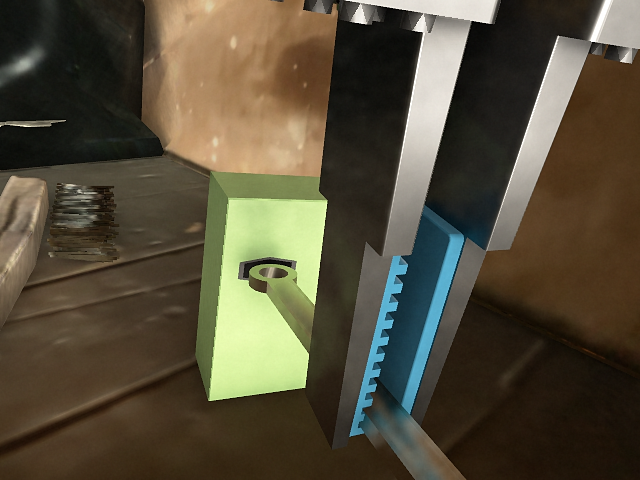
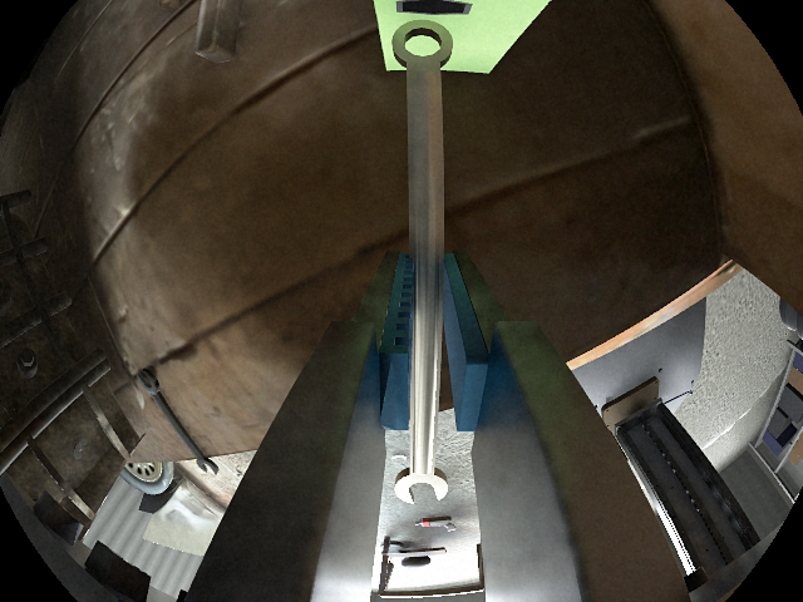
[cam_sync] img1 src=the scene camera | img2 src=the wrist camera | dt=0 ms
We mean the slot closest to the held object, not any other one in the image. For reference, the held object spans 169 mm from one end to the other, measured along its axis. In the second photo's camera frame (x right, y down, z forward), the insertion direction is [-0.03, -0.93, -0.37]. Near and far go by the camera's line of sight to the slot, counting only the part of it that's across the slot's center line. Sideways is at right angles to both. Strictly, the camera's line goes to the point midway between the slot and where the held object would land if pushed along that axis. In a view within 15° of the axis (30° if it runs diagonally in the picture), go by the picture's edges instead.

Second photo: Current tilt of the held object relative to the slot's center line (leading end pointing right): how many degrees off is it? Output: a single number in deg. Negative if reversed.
0
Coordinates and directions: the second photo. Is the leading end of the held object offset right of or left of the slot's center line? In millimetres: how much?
3.9 mm left
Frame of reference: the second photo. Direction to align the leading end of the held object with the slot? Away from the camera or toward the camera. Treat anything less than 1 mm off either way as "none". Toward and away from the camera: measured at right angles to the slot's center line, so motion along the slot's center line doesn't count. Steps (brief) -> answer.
The second photo: leading end at (421, 23), slot at (433, 6)
The first photo: leading end at (266, 269), slot at (267, 269)
Let g be the gap along the axis, d the offset away from the second photo's camera, and s the offset to the right in the second photo
s ≈ -3.9 mm
In the second photo it looks 5.3 mm out along the axis: 0.83 g + 0.55 d + 0.01 s = 5.3
In the first photo it looks -0.5 mm across the axis (right is positive): -0.5 d + 0.86 s = -0.5
Solving: g = 10.2 mm, d = -5.7 mm
Answer: away
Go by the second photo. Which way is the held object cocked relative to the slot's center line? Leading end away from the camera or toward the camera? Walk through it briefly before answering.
If it were straight, the held object would be seen about 60° from end-on
It's seen about 54° from end-on
Its back end leans 60 - 54 = 6° toward the camera, so its leading end points away from the camera
Answer: away
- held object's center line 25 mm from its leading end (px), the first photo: (288, 298)
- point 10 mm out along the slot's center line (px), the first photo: (275, 282)
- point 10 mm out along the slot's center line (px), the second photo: (435, 31)
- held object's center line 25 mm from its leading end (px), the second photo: (424, 94)
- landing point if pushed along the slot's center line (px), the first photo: (258, 257)
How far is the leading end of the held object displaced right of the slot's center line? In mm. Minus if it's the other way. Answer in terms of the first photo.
-0.5
